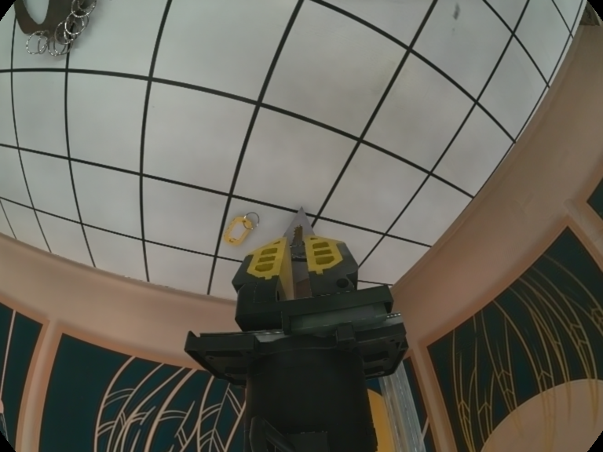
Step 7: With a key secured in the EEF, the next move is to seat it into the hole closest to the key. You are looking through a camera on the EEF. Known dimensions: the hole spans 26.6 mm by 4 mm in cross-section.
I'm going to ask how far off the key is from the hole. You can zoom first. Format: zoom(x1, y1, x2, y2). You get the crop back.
zoom(240, 190, 340, 290)
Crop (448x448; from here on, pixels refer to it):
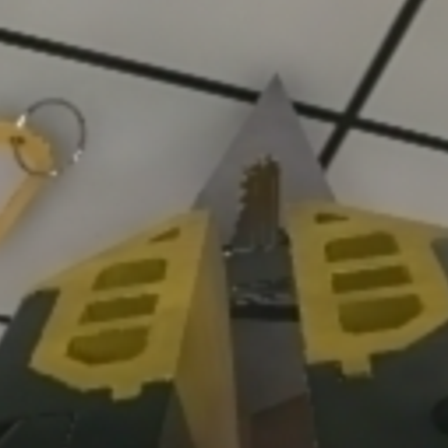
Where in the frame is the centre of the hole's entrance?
(258, 312)
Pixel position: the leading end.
(259, 298)
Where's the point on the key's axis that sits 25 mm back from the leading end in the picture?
(257, 239)
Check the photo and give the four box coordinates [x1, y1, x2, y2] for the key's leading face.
[205, 284, 312, 312]
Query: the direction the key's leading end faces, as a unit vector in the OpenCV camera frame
[-0.01, 0.51, 0.86]
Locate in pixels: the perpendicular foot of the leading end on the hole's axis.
(258, 296)
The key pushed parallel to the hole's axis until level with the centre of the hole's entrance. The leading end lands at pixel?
(259, 314)
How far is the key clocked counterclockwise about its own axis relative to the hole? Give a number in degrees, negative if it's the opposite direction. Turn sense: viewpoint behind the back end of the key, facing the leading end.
+14
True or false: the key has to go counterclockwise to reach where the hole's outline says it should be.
False.
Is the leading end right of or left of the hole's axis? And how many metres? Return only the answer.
0.0001 m right
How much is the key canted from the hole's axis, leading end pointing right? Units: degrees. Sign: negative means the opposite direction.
0
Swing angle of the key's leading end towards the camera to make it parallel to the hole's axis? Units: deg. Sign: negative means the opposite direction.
+17
